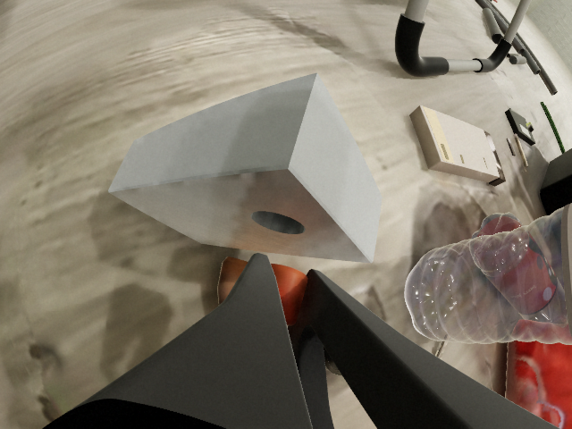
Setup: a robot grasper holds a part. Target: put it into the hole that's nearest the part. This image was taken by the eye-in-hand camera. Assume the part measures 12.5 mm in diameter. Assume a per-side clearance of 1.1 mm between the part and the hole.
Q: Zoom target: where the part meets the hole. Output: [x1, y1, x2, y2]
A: [240, 160, 400, 320]
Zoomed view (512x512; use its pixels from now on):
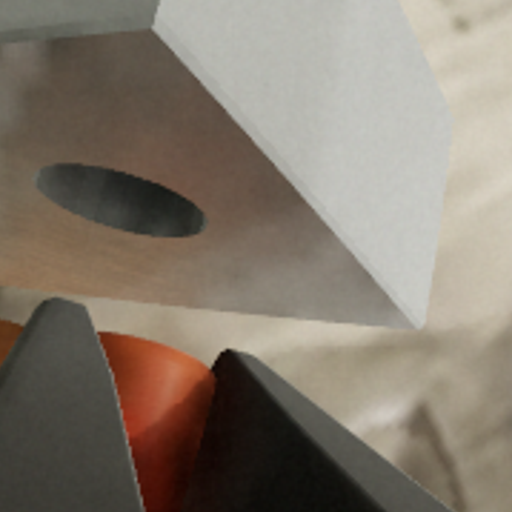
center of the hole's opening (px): (119, 203)
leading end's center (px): (143, 354)
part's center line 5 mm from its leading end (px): (127, 413)
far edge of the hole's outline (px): (115, 228)
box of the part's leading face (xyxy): [67, 326, 219, 379]
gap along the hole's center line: 11.2 mm
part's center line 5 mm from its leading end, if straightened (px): (127, 413)
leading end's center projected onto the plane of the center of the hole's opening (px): (176, 226)
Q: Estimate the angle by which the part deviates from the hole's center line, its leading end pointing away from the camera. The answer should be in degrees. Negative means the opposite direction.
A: 4
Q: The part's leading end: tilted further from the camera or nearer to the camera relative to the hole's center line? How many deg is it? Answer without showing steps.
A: further, 4°
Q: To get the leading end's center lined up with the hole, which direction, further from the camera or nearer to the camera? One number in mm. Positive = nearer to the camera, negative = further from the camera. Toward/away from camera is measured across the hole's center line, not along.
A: 1.9
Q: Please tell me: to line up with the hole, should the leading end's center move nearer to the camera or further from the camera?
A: nearer
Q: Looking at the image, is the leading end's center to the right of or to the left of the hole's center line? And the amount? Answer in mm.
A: right, 5.1 mm
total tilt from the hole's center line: 4°
